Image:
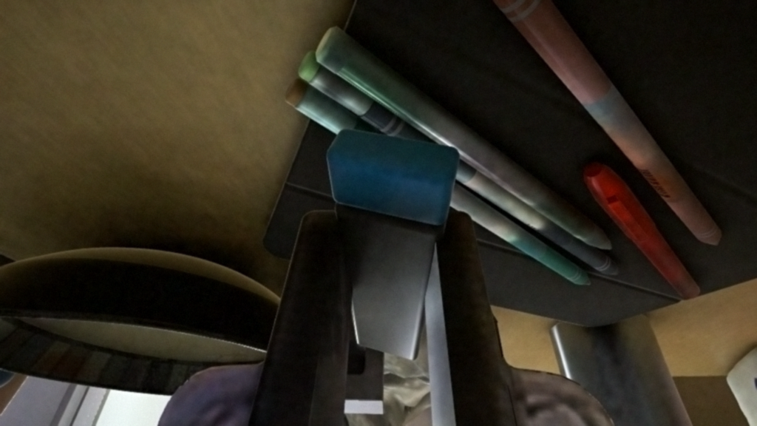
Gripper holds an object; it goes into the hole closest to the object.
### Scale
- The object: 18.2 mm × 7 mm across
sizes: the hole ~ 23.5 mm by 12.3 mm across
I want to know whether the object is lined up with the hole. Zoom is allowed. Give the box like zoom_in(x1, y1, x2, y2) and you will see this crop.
zoom_in(180, 96, 510, 426)
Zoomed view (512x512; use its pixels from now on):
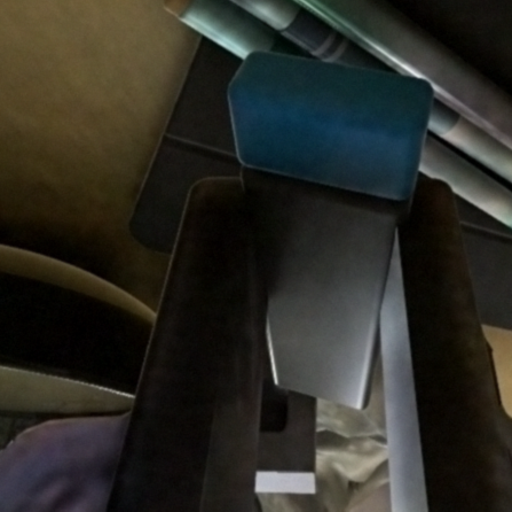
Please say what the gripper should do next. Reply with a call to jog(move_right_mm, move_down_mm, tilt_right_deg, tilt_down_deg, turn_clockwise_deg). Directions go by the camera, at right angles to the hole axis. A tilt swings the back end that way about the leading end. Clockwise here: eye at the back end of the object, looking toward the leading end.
jog(-20.2, -4.3, 0, 5, -15)
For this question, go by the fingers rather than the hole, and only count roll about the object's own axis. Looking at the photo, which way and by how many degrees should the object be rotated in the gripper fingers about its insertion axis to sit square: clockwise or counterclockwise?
counterclockwise, 14°
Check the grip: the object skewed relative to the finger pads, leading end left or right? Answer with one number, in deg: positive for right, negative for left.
-1
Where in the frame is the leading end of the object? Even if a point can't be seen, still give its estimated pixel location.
[323, 381]
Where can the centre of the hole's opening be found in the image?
[239, 403]
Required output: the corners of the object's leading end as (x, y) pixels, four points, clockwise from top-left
[283, 351], [374, 377], [366, 414], [271, 386]
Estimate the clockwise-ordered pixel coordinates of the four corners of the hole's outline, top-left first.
[195, 376], [288, 379], [286, 432], [187, 429]
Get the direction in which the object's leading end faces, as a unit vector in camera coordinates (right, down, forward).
[0.01, 0.65, 0.76]
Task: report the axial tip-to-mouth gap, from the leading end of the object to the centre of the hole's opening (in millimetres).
34.2 mm
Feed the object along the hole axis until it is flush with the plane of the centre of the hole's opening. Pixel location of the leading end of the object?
[322, 422]
